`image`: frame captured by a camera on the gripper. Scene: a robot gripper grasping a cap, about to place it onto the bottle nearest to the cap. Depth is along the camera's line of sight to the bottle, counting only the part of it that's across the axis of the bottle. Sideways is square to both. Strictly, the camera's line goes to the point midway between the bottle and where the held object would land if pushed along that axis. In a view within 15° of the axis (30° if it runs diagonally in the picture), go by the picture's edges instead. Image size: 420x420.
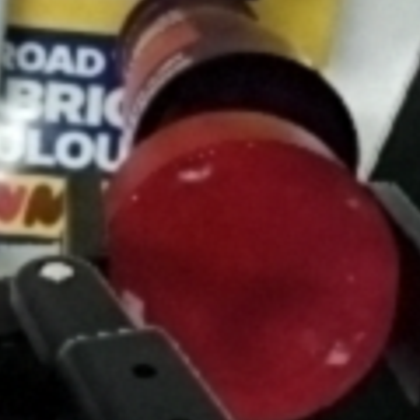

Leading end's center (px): (228, 243)
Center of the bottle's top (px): (254, 183)
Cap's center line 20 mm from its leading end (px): (248, 290)
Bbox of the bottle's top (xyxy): [151, 85, 357, 276]
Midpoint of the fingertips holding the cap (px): (222, 219)
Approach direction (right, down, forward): [-0.01, -0.26, 0.97]
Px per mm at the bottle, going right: 5.0
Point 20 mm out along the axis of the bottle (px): (276, 226)
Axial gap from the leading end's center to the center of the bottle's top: 22 mm
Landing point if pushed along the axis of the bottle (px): (210, 195)
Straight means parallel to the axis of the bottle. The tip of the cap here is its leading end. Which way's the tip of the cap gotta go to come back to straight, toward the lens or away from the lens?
Toward
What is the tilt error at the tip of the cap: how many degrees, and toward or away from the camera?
5° away from the camera
